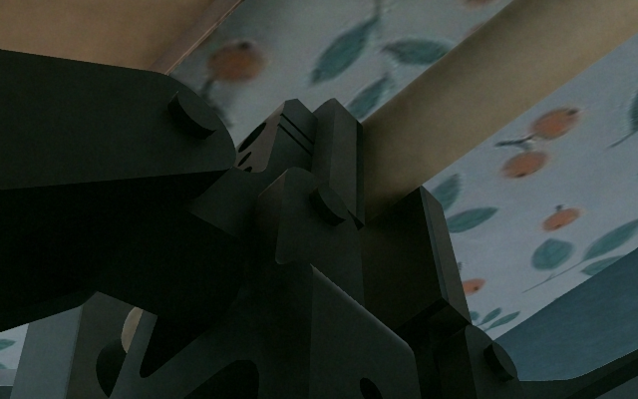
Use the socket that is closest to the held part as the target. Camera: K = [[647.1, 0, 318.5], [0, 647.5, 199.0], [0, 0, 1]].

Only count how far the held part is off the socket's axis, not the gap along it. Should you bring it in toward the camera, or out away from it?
Out away from it

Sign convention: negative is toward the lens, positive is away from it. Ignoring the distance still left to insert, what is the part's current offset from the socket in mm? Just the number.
-3.3

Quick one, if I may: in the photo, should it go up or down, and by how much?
Down, 4.6 mm

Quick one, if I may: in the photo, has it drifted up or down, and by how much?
Up, 4.6 mm
